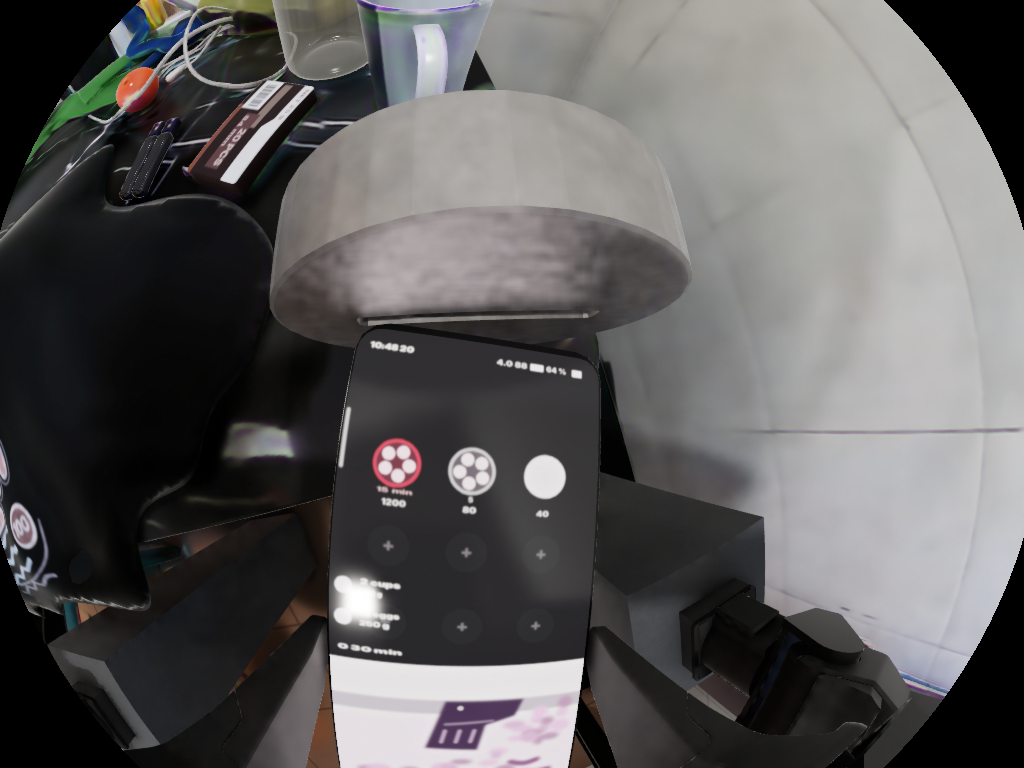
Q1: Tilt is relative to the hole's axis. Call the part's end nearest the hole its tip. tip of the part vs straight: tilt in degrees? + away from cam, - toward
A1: +13°
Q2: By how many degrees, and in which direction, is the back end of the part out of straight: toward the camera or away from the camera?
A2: 13°, toward the camera
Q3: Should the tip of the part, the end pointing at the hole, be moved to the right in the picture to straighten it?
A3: No
